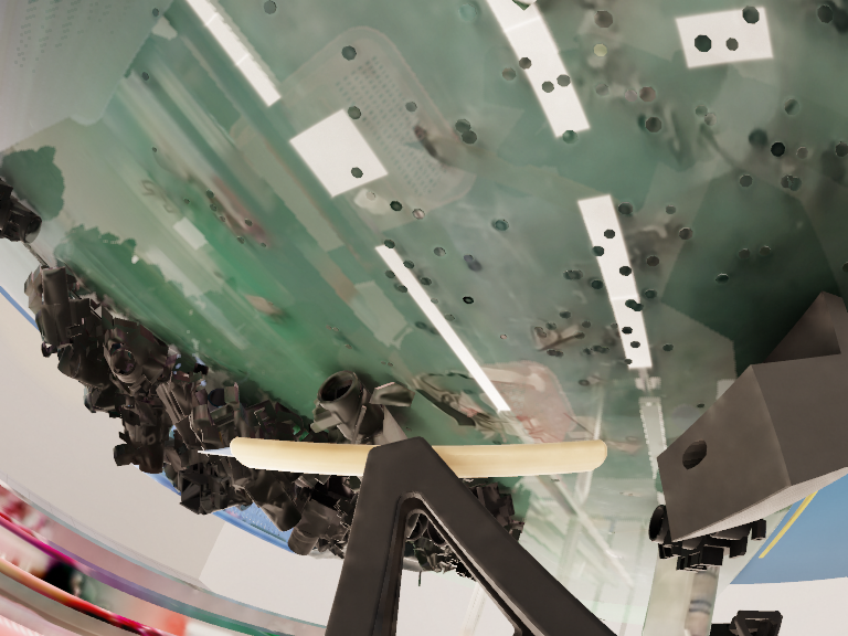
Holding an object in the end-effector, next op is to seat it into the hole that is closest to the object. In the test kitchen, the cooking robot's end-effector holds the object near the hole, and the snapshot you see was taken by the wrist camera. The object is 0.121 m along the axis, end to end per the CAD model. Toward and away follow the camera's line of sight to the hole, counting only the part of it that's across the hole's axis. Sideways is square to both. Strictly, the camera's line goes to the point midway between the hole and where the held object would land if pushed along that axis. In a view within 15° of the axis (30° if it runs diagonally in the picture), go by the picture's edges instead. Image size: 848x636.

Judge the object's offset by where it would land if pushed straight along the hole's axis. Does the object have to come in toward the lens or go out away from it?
out
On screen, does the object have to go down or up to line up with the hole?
Down
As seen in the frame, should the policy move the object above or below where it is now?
Below
